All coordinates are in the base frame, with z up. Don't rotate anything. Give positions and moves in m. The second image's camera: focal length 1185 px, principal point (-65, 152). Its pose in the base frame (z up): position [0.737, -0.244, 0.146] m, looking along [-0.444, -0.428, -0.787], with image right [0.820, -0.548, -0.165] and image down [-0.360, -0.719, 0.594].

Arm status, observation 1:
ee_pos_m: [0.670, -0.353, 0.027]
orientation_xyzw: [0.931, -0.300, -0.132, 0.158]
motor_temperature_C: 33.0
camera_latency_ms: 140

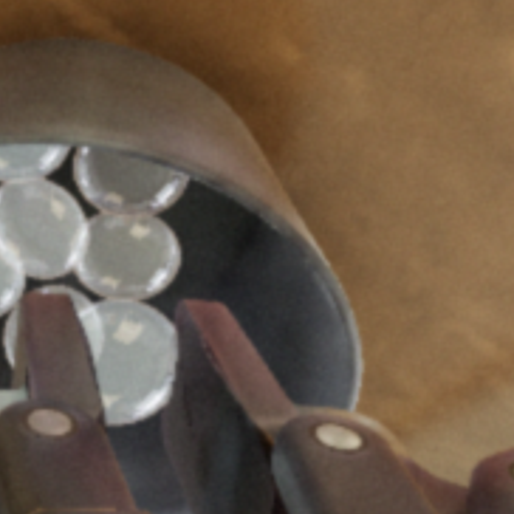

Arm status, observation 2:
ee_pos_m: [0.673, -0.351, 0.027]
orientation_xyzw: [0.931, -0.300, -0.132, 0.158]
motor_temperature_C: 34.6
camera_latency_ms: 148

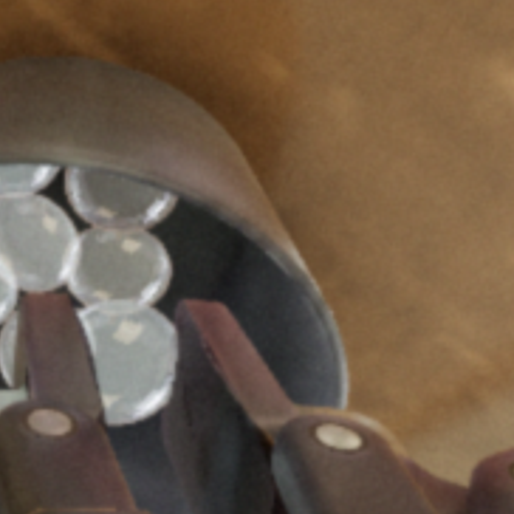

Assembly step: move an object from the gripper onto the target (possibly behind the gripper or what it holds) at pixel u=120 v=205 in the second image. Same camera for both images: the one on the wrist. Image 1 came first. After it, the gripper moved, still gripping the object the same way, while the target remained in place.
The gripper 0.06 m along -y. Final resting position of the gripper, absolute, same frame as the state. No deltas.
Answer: [0.673, -0.411, 0.027]

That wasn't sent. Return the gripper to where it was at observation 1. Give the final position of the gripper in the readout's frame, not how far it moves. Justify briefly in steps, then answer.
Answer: Now at [0.673, -0.351, 0.027]
Move by [-0.003, -0.002, 0.000]
x: 0.673 - 0.003 = 0.670
y: -0.351 - 0.002 = -0.353
z: 0.027 + 0.000 = 0.027
Final answer: [0.670, -0.353, 0.027]

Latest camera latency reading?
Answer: 148 ms

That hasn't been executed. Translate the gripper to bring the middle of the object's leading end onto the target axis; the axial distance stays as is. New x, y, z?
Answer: [0.673, -0.351, 0.027]
